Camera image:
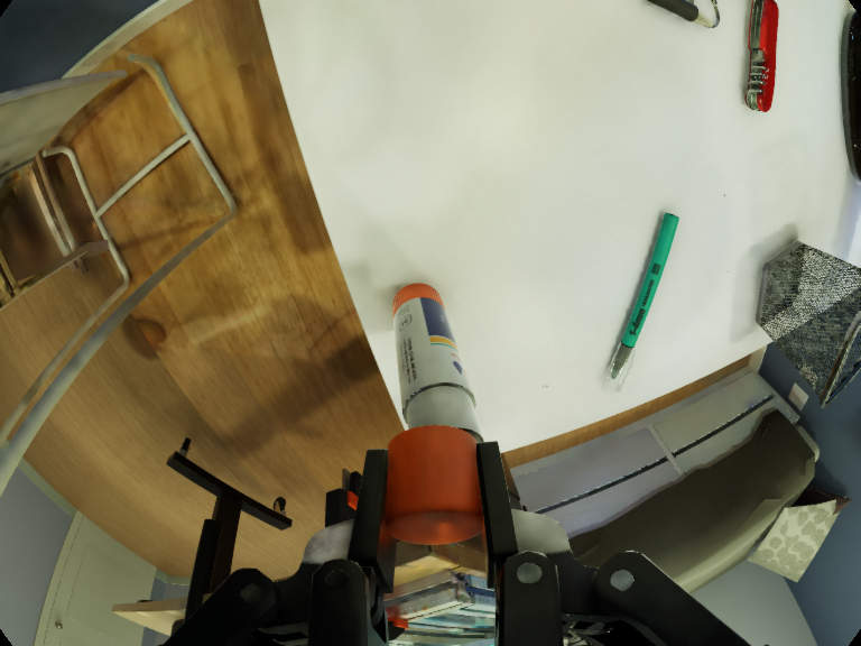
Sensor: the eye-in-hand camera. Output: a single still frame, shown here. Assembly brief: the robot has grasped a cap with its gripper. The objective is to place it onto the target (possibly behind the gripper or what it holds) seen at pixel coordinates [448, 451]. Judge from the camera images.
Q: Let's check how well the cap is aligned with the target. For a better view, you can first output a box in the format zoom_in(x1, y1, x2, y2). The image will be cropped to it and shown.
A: zoom_in(310, 370, 500, 560)
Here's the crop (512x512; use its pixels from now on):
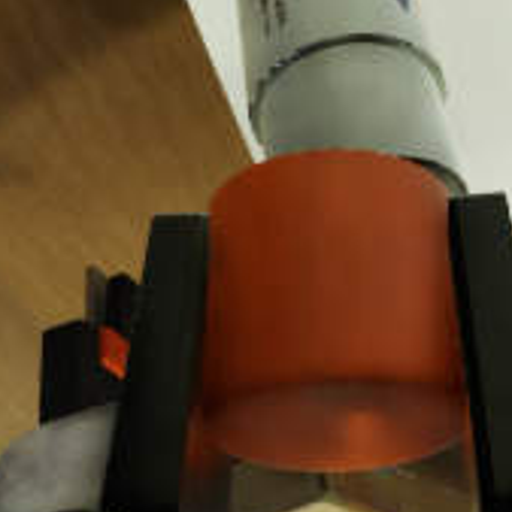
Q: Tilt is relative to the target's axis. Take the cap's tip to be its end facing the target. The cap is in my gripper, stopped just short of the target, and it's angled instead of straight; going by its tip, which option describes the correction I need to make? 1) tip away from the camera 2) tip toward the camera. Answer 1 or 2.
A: 1
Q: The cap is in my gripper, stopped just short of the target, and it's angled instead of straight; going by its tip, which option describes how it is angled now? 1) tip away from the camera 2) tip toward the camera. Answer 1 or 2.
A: 2
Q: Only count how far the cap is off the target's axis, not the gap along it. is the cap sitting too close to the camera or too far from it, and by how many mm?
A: too close to the camera, 9 mm
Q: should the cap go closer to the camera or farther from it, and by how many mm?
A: farther from the camera, 9 mm
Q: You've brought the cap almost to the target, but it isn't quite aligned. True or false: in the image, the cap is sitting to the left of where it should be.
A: True
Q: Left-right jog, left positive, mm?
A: -5 mm
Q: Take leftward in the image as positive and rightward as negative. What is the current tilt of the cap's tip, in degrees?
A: -7°
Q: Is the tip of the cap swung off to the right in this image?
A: Yes.
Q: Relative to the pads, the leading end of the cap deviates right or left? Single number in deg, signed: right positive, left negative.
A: -1
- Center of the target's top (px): (373, 221)
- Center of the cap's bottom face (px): (331, 220)
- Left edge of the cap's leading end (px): (209, 230)
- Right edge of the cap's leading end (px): (455, 207)
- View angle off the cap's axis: 57 degrees
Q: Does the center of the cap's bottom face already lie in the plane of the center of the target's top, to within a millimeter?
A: No
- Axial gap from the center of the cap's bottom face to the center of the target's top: 5 mm
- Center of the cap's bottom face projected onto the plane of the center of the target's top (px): (324, 185)
